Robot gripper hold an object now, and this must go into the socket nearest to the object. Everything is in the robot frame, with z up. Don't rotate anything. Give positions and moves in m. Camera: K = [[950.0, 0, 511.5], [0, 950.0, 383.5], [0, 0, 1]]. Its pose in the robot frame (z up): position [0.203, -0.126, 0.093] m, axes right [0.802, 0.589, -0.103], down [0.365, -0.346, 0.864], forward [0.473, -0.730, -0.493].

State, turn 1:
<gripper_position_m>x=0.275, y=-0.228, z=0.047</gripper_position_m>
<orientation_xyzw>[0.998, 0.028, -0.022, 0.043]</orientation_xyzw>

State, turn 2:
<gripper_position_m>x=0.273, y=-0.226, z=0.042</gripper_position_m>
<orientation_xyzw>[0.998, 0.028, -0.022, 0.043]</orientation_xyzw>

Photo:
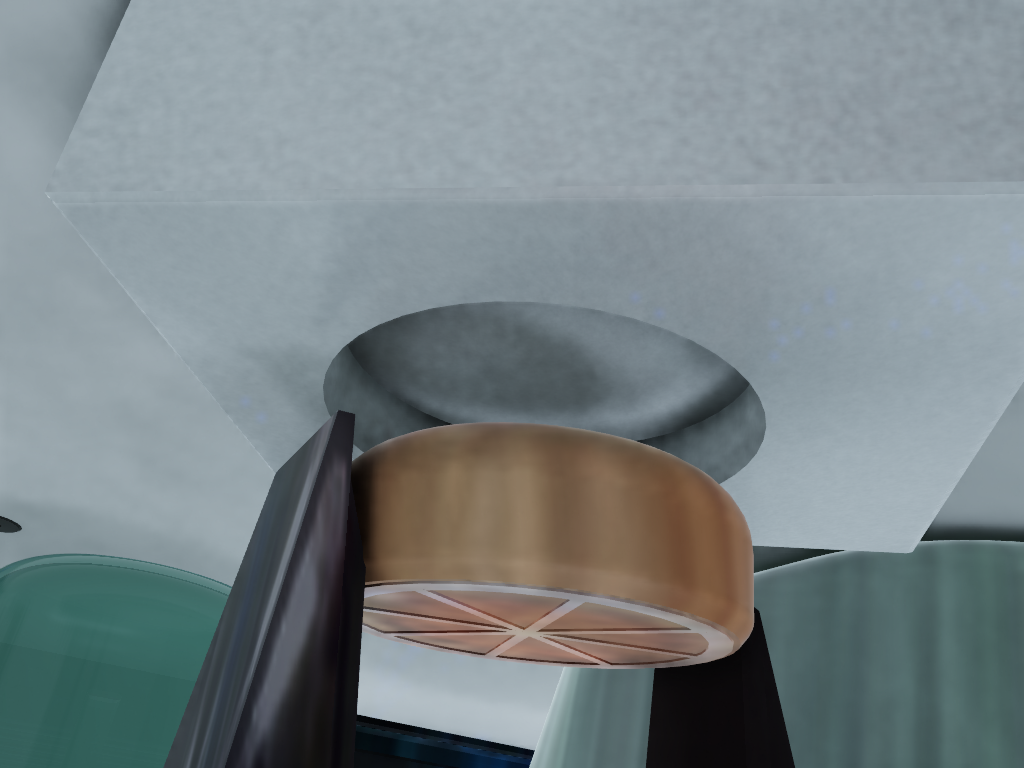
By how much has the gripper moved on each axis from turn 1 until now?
x=-0.002, y=0.002, z=-0.005
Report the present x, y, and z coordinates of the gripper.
x=0.273, y=-0.226, z=0.042
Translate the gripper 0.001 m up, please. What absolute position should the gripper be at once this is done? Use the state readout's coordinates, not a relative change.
x=0.273, y=-0.226, z=0.043
